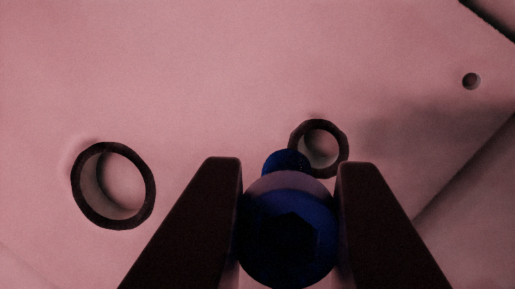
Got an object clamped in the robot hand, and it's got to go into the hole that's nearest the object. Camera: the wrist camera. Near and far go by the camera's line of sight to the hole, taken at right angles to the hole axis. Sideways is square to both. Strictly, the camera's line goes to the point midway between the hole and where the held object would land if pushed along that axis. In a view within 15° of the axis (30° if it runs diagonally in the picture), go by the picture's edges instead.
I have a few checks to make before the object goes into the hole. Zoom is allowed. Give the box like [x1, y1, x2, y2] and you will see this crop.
[160, 59, 390, 289]
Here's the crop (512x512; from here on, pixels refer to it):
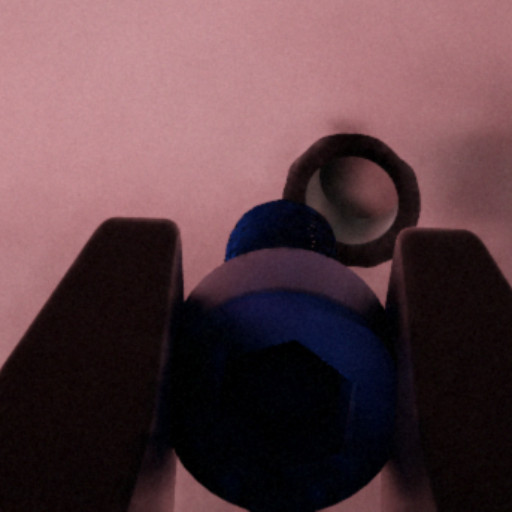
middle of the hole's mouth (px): [351, 202]
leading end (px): [282, 250]
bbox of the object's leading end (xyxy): [227, 197, 337, 302]
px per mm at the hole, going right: 10.7
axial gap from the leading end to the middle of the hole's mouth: 26.4 mm
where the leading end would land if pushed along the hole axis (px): [329, 168]

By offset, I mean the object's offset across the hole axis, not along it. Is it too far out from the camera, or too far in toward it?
Too far in toward the camera, 2.0 mm.

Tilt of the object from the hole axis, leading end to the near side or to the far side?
far side

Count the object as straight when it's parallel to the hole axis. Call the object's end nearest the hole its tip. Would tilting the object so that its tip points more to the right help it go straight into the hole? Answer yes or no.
yes

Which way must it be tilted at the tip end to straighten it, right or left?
right
